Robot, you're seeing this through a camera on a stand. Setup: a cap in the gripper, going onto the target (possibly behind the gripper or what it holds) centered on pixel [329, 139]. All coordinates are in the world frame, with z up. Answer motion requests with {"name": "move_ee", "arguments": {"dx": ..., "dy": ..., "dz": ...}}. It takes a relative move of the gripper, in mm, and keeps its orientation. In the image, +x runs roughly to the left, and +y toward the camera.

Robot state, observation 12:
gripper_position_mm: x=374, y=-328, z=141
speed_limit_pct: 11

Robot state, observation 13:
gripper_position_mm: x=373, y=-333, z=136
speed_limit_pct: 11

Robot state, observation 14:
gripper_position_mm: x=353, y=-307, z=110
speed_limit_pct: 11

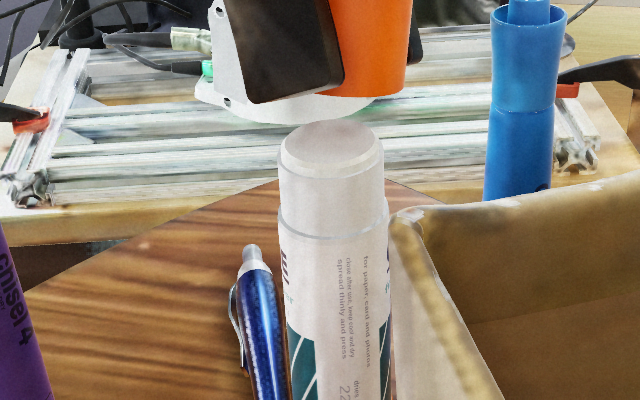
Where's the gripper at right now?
x=353, y=-307, z=110
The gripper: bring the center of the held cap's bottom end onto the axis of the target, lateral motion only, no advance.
{"name": "move_ee", "arguments": {"dx": 3, "dy": 3, "dz": 0}}
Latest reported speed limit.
11%
